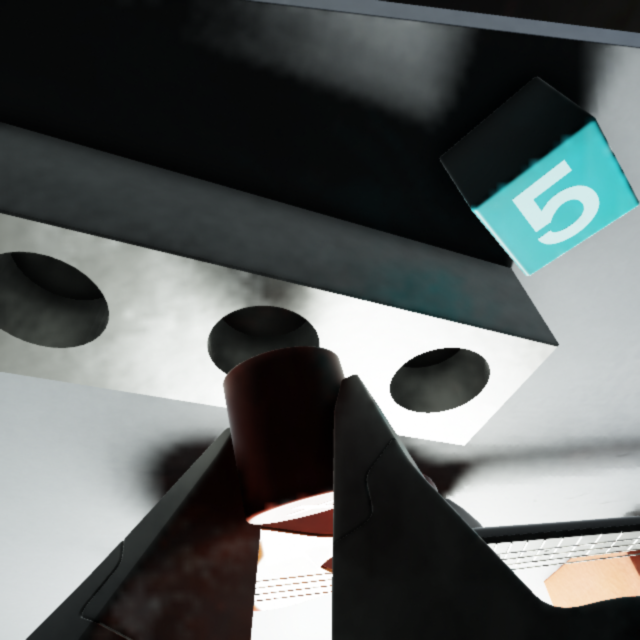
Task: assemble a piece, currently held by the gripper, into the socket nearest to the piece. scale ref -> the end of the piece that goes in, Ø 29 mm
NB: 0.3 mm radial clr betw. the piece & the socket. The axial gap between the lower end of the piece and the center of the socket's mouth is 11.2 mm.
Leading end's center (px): [281, 371]
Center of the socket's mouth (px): [264, 347]
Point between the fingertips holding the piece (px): [303, 408]
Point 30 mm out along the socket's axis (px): [261, 444]
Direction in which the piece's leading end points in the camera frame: [-0.24, -0.85, 0.46]
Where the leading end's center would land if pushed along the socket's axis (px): [281, 340]
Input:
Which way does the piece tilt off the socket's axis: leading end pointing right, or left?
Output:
Left
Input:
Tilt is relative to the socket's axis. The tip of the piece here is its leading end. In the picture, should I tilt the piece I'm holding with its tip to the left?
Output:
No
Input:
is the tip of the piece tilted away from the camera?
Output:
no
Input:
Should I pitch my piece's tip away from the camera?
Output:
Yes.
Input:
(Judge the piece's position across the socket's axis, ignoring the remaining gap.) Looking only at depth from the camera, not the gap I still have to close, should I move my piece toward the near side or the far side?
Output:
Toward the far side.
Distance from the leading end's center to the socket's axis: 5 mm
